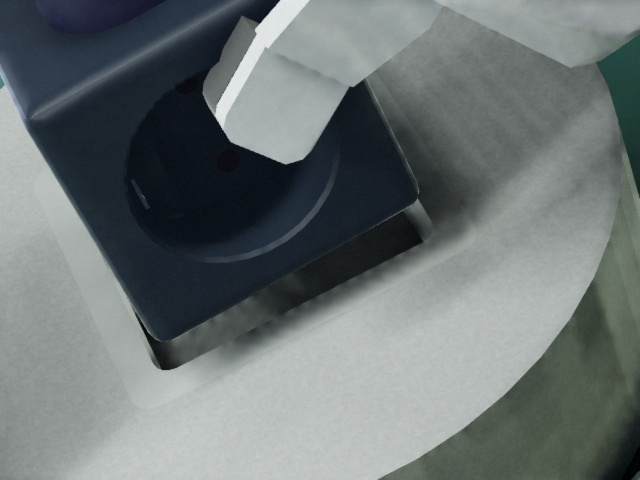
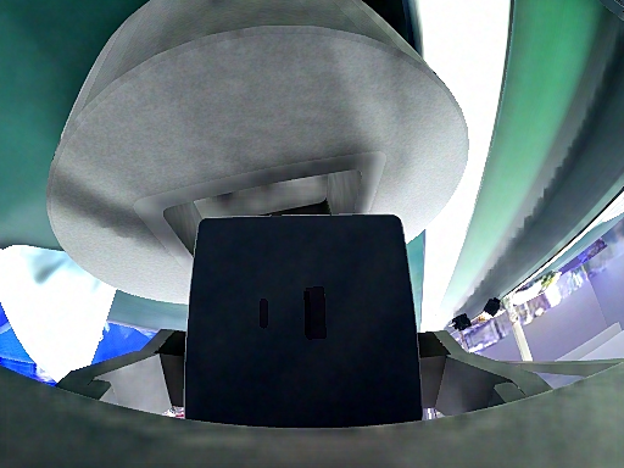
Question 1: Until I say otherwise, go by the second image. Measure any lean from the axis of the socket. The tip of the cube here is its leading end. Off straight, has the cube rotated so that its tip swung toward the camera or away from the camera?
Toward the camera
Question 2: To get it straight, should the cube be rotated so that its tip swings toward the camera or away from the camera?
Away from the camera
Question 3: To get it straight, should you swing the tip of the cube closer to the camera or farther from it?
farther
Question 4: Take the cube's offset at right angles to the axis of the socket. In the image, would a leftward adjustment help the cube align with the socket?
Yes
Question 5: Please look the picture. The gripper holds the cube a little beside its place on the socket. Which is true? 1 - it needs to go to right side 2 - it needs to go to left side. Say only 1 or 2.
2
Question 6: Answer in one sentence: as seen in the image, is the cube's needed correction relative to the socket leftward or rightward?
Its needed correction is leftward.
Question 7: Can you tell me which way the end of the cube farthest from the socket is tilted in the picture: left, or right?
Left
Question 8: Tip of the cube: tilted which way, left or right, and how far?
12.6° to the right
